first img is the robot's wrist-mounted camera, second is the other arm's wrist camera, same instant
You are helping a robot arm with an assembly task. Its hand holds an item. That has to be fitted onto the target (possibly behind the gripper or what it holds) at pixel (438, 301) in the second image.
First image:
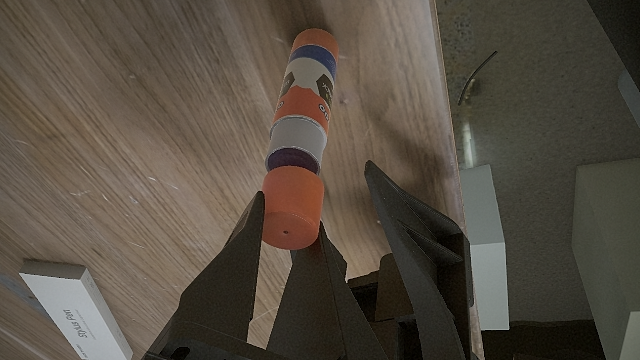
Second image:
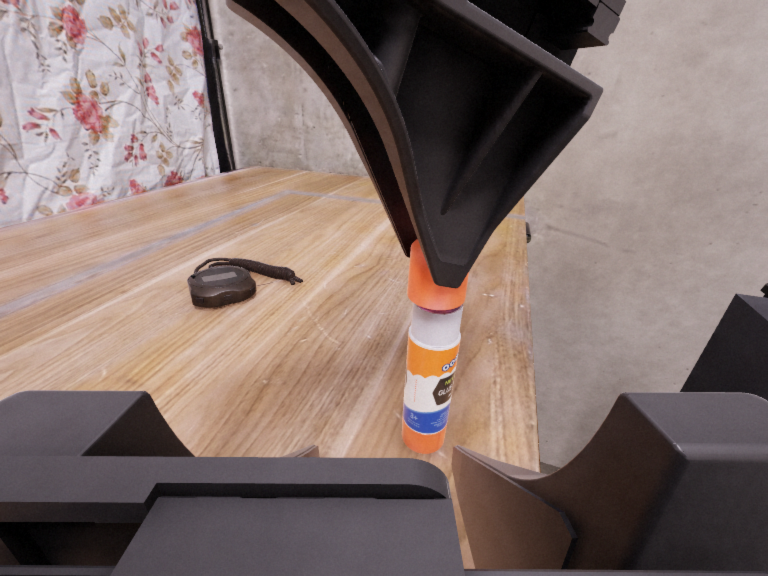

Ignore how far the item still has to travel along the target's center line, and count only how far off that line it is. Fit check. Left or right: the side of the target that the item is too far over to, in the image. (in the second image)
Left
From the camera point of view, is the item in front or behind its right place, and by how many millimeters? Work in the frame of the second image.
In front, 6 mm
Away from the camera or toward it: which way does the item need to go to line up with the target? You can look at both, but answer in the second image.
away
